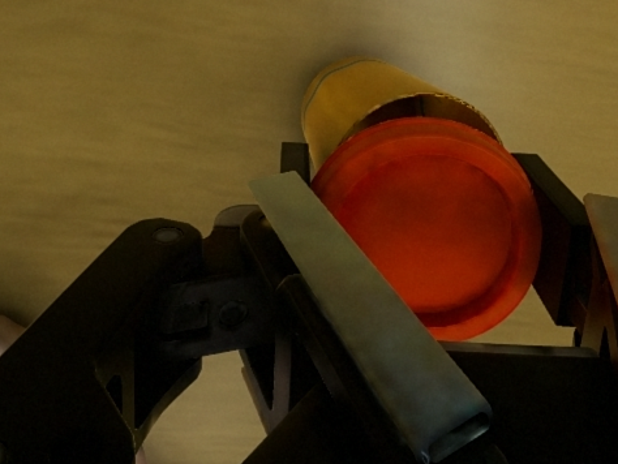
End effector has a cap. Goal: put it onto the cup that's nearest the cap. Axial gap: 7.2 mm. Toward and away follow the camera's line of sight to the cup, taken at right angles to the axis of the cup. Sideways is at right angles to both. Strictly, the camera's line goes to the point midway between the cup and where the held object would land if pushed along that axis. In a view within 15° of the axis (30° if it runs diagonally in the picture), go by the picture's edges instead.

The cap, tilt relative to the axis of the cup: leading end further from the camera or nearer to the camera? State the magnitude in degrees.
further, 6°
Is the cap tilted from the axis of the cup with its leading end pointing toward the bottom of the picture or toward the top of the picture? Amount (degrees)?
up, 10°
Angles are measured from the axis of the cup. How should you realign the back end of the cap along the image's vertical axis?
Tilt it up
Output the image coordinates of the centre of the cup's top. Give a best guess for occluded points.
x=421, y=184
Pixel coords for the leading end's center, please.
x=418, y=227
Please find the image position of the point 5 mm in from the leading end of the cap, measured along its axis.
x=423, y=238
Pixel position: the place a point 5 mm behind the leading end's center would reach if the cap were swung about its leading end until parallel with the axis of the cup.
x=427, y=237
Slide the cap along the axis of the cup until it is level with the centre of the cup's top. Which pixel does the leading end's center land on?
x=406, y=214
